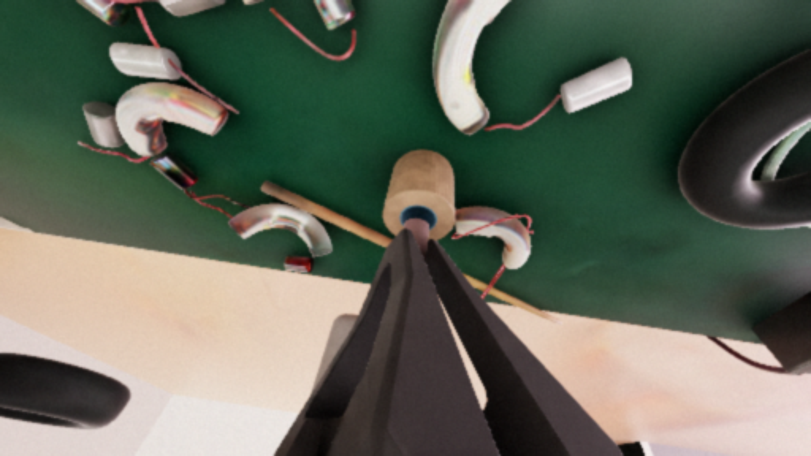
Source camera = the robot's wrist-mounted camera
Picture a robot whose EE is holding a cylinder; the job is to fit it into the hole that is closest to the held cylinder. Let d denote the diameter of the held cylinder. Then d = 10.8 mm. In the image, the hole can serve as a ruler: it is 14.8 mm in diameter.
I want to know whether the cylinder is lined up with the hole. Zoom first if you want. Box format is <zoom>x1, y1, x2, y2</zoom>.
<zoom>360, 130, 520, 290</zoom>
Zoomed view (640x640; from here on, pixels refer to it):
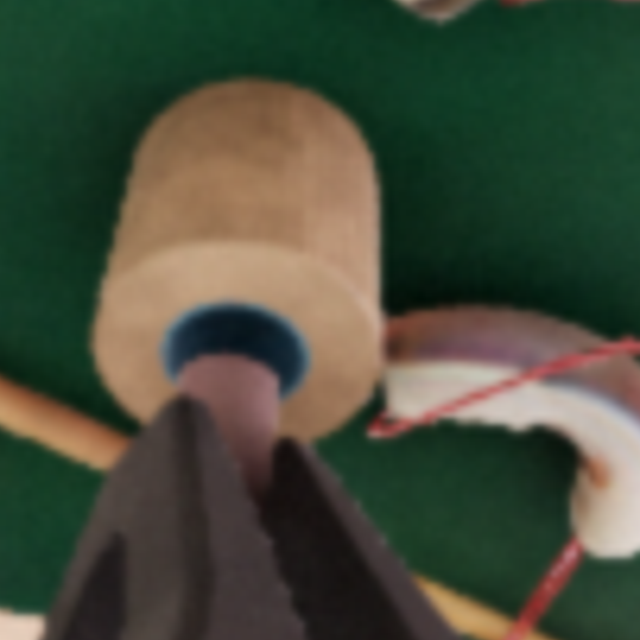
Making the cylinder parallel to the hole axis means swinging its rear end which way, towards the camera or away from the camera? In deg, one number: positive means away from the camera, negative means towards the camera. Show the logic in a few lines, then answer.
Leading end at (230, 379)
10 mm back along its center line: (218, 458)
If it were straight, that would be at (223, 448)
The difference has a component of 12.5 px away from the camera
At about 6.51 px/mm, that's 12.5 / 6.51 = 1.9 mm
Its rear end leans asin(1.9 / 10) = 11° that way, so its leading end points towards the camera
Answer: -11
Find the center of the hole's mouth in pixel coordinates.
(234, 358)
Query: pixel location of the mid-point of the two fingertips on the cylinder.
(209, 452)
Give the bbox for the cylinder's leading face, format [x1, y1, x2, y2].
[181, 348, 280, 407]
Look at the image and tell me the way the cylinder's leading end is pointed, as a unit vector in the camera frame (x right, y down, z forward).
[0.15, -0.82, 0.55]
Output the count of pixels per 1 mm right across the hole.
9.2
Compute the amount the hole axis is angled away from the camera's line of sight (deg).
43°
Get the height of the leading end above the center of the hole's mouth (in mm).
2.7 mm
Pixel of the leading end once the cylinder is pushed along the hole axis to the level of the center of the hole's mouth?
(232, 361)
